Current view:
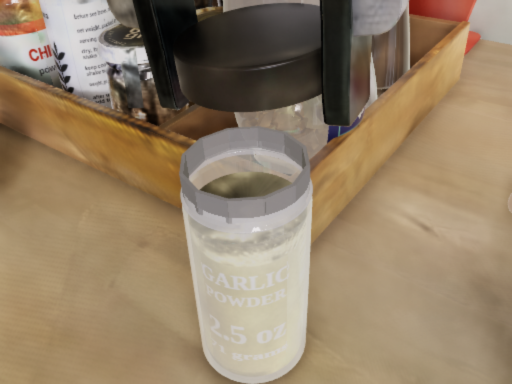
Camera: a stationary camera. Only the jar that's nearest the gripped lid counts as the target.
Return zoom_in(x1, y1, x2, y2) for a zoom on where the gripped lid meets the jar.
zoom_in(130, 0, 430, 300)
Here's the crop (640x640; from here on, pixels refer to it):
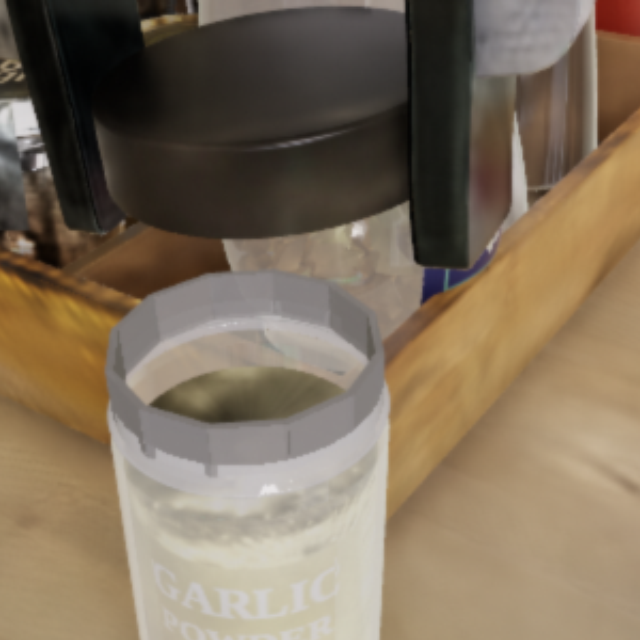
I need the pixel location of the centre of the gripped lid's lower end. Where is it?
[282, 155]
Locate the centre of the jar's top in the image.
[243, 340]
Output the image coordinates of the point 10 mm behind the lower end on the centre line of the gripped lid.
[273, 88]
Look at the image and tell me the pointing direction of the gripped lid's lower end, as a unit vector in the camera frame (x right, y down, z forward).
[0.13, 0.79, 0.60]
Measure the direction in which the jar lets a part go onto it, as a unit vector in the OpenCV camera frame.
[0.06, 0.79, 0.62]
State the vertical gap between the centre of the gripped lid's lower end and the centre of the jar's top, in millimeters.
32.2 mm
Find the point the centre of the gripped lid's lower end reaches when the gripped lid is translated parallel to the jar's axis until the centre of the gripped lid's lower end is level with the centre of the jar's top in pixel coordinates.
[291, 338]
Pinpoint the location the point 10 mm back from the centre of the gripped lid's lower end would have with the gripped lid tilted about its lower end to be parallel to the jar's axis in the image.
[279, 88]
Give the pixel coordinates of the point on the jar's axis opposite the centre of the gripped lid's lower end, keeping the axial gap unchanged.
[227, 157]
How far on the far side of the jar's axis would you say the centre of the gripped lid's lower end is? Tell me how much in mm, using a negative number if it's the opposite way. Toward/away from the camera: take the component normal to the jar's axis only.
-0.5
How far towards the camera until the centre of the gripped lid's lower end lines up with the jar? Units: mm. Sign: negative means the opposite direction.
-0.5
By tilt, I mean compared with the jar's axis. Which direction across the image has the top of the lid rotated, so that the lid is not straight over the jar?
Left
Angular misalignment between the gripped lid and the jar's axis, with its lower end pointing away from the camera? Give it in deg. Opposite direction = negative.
-1
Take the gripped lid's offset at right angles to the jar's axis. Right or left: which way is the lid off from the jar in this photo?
It's off to the right.
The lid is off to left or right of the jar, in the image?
Right
